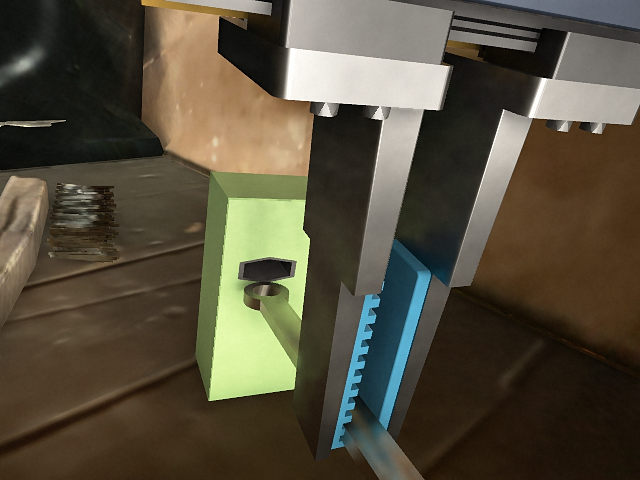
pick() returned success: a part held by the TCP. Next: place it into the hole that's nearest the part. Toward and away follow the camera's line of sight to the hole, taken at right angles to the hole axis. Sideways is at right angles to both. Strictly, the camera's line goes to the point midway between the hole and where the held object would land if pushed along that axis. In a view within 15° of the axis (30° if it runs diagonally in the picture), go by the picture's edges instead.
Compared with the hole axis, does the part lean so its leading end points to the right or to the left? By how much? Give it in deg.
Left, 3 degrees
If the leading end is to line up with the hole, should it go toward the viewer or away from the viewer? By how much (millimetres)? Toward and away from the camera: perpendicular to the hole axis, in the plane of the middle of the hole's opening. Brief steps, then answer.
Leading end at [260, 287], hole at [267, 269]
Gap along the axis ≈ 2.6 mm
Pushed straight in, it lands at [258, 283]
Its miss has a component of 6.9 px away from the viewer
Scale that way ≈ 2.15 px/mm
Offset = 6.9 / 2.15 = 3.2 mm
Answer: Toward, 3.2 mm
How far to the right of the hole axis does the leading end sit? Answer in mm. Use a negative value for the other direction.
-6.0
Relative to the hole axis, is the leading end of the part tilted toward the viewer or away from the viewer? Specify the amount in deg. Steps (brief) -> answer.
If it were straight, the part would be seen about 34° from end-on
It's seen about 29° from end-on
Its back end leans 34 - 29 = 5° toward the viewer, so its leading end points away from the viewer
Answer: Away, 5 degrees
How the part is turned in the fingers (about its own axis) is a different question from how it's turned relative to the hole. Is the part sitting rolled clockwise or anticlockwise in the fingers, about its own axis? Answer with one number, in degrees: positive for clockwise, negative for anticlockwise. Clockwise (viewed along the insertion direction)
1
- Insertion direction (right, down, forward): [-0.38, -0.40, 0.83]
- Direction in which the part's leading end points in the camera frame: [-0.38, -0.32, 0.87]
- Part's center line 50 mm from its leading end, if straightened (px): [306, 367]
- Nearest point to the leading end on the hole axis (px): [269, 273]
